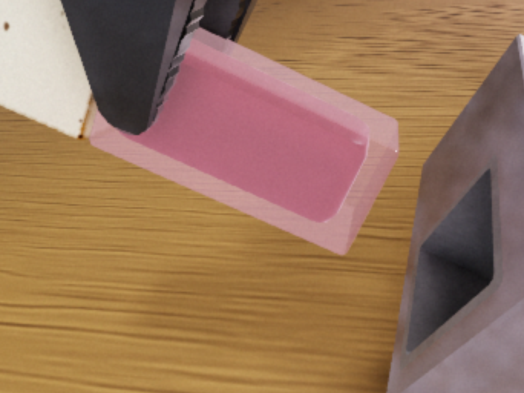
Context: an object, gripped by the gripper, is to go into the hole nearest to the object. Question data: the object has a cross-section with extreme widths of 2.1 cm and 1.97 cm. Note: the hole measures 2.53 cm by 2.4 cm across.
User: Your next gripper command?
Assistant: Roll the object 20.0 deg clockwise, as seen from its rear end. Move the object 6 mm down in the image and 7 mm closer to the camera. Then guide it straight in.
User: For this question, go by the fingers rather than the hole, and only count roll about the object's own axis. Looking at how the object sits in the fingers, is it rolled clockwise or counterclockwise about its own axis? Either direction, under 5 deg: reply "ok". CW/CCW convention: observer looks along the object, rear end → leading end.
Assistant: Counterclockwise
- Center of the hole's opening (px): (448, 259)
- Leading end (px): (374, 184)
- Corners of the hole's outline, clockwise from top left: (490, 165), (494, 280), (405, 357), (420, 246)
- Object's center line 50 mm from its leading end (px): (109, 62)
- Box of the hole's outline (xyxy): [405, 165, 494, 357]
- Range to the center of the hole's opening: 7.8 cm
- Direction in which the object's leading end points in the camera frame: [0.90, 0.42, 0.10]
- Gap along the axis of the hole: 16 mm
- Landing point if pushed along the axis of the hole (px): (450, 221)
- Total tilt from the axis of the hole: 1.5 deg
